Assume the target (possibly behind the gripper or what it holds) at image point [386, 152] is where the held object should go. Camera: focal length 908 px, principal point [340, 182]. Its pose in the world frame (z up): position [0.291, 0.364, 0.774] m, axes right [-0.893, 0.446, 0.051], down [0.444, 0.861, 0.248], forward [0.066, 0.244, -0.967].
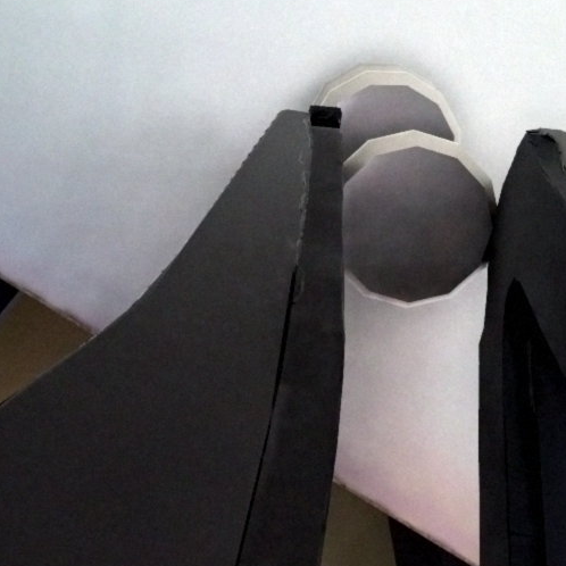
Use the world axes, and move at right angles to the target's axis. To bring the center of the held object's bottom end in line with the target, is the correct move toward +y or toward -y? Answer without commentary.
-y
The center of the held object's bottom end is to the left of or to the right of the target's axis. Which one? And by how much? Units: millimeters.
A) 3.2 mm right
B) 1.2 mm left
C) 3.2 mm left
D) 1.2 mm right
D
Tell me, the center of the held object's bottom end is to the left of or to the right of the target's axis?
Right
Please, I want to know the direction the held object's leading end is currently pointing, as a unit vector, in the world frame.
[0.01, 0.07, -1.00]
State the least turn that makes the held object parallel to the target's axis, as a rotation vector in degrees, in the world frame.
[-4, 0, 0]
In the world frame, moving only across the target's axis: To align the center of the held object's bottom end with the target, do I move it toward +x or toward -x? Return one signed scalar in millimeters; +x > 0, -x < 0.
-0.7
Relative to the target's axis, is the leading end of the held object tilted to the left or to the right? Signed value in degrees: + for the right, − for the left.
1
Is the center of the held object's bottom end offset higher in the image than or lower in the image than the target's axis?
Lower
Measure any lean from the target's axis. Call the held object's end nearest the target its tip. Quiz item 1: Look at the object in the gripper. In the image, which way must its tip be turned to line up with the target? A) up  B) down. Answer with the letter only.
A
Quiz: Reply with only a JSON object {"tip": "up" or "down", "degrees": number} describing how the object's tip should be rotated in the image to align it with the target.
{"tip": "up", "degrees": 4}
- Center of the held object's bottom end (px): [407, 214]
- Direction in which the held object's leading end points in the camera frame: [-0.03, -0.18, 0.98]
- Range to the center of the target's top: 9.4 cm
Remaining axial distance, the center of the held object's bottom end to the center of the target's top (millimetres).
Hard to tell from nearly end-on: about 2 to 13 mm. A look from the side would help.
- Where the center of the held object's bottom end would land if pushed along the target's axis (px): [397, 190]
